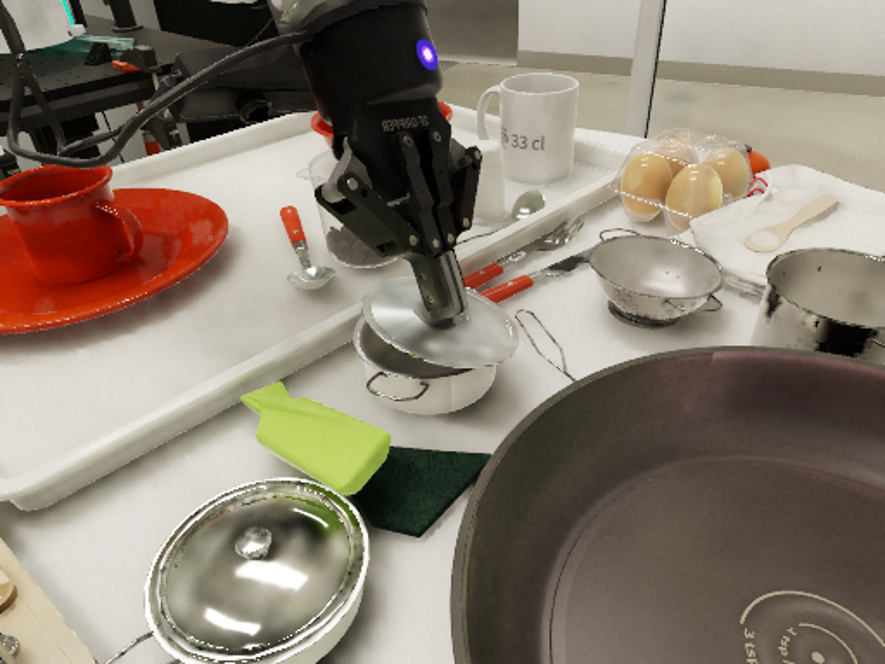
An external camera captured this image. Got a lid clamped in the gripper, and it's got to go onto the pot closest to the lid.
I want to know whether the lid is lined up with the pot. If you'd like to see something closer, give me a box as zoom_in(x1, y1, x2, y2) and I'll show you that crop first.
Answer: zoom_in(260, 160, 570, 470)
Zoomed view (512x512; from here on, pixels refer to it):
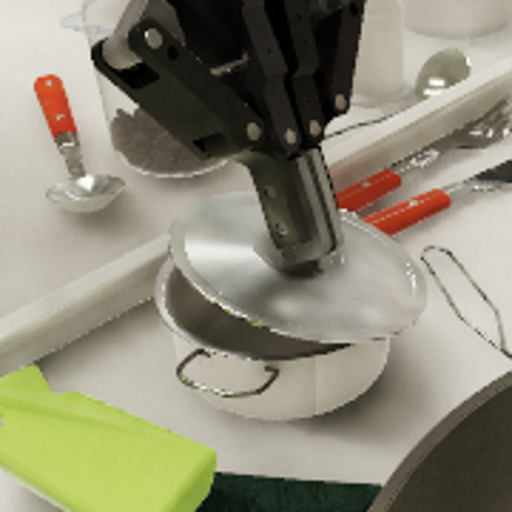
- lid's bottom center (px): (298, 263)
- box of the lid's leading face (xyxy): [167, 195, 425, 345]
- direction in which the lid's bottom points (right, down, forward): [-0.24, 0.82, 0.51]
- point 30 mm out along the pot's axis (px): (275, 215)
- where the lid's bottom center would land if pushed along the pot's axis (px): (300, 302)

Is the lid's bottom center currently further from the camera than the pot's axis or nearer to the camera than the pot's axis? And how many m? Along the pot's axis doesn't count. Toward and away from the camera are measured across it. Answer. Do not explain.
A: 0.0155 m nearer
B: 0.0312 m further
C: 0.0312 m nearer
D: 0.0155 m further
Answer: A

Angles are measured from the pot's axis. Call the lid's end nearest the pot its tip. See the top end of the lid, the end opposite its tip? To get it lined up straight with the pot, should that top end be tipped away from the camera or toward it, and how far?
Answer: Toward the camera, 3 degrees.

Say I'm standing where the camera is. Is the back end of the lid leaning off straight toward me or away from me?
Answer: Away

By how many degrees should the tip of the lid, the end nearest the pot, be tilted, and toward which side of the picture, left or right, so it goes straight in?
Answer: 17° to the right

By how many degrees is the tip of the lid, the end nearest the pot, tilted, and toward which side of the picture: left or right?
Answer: 17° to the left
